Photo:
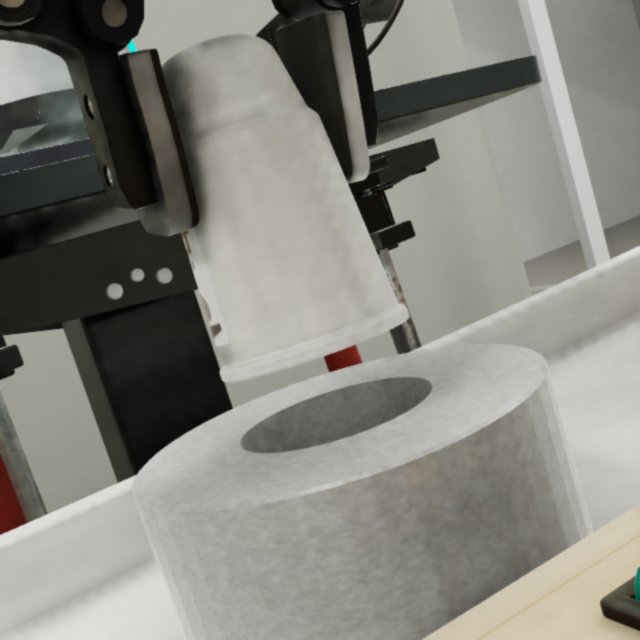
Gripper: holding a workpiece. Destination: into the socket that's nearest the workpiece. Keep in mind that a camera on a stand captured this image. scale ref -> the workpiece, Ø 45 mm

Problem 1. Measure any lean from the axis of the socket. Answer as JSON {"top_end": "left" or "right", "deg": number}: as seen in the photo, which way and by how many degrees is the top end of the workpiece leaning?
{"top_end": "left", "deg": 2}
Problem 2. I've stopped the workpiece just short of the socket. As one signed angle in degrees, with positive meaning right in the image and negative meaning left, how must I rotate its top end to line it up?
2°
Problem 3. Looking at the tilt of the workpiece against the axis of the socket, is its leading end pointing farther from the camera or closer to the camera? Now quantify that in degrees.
closer, 4 deg
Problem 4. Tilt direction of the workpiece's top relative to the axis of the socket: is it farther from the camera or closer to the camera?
farther
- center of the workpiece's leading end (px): (316, 349)
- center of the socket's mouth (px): (335, 412)
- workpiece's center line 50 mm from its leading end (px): (243, 140)
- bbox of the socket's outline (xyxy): [240, 377, 432, 453]
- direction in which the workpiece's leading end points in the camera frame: [0.33, 0.94, 0.05]
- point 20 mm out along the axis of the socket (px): (310, 331)
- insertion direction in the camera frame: [0.29, 0.95, 0.13]
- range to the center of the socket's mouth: 19.4 cm
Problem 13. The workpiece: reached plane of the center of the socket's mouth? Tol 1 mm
no
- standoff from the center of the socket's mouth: 16.0 mm
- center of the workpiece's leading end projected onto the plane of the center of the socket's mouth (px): (336, 414)
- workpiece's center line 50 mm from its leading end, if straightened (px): (249, 136)
